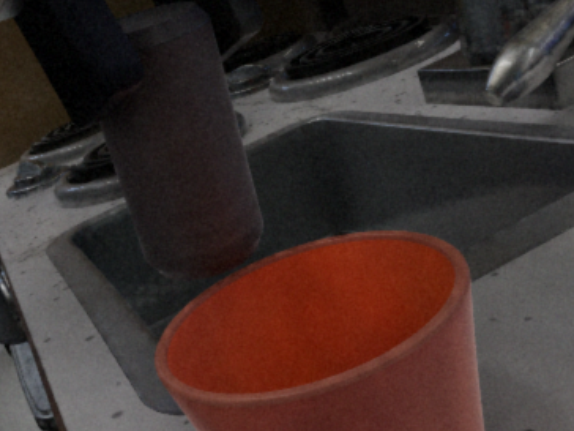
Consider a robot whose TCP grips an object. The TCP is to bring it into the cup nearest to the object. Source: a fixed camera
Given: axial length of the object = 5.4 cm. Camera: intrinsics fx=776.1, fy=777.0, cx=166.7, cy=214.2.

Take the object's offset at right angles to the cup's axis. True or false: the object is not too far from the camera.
False

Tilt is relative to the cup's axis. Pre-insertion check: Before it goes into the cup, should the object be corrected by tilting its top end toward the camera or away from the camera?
Its top end should be tilted 6.9° away from the camera.

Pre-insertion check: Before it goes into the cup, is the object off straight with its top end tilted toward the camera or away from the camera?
Its top end is tilted 6.9° toward the camera.

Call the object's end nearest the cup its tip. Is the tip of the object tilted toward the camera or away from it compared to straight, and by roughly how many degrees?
Away from the camera, 6.9°

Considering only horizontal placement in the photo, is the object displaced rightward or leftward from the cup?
It's displaced leftward.

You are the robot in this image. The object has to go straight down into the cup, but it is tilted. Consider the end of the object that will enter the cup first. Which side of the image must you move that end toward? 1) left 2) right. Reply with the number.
2

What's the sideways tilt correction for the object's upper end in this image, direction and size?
Left, 5.2°
